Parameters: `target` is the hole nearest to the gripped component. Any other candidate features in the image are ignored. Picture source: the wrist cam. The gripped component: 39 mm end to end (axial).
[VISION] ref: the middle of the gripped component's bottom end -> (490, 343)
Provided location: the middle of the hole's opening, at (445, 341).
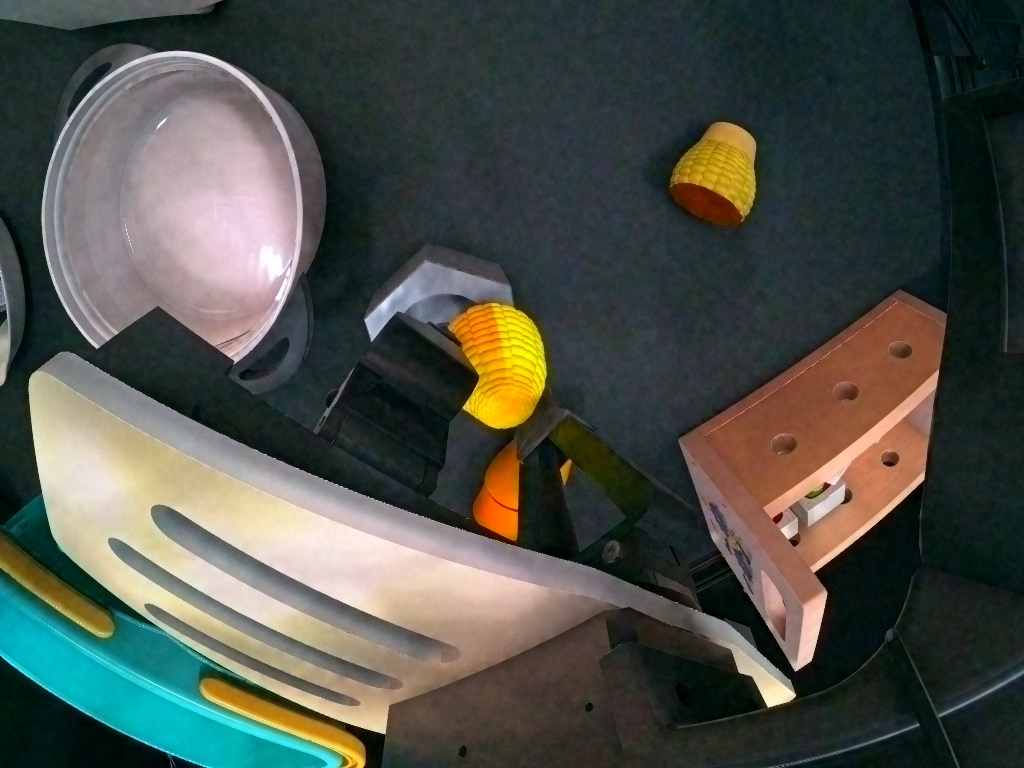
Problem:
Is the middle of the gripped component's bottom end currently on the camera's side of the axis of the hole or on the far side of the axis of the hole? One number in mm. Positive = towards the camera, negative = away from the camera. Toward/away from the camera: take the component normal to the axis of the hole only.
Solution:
-2.5
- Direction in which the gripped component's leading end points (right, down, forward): [-0.18, -0.63, 0.75]
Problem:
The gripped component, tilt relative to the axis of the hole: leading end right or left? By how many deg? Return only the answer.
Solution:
0°
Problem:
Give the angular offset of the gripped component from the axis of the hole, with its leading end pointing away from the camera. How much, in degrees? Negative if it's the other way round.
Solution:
-11
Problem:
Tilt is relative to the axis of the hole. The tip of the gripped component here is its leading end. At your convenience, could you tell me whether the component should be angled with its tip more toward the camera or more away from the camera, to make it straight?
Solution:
Away
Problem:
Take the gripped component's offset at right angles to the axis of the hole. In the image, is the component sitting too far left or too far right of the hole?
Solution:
Right
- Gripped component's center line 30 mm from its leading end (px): (503, 395)
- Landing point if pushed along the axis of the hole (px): (489, 339)
